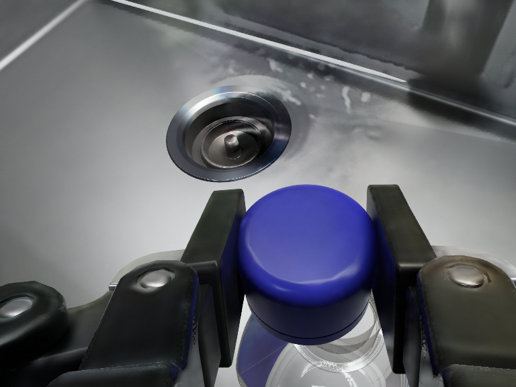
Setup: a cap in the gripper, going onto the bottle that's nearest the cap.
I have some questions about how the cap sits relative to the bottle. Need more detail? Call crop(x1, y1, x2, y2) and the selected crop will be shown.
crop(180, 137, 430, 387)
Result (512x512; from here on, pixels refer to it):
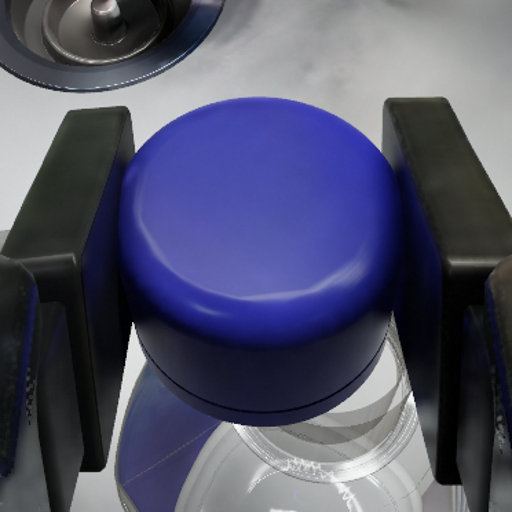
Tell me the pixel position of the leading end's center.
(259, 303)
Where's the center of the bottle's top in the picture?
(328, 329)
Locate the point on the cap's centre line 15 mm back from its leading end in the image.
(256, 234)
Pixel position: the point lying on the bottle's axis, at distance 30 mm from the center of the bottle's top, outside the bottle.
(340, 231)
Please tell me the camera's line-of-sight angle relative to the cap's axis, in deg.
29
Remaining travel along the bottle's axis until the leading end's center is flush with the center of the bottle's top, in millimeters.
15.5 mm
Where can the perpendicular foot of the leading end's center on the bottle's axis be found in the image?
(333, 284)
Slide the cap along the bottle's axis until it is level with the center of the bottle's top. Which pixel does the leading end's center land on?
(262, 346)
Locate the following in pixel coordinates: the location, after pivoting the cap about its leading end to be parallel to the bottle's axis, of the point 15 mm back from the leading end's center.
(256, 250)
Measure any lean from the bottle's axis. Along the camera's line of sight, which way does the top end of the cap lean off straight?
Away from the camera
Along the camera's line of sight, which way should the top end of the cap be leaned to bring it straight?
Toward the camera
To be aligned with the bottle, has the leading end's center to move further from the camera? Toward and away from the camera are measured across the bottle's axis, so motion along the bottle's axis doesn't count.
yes
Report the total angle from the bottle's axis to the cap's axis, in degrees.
8
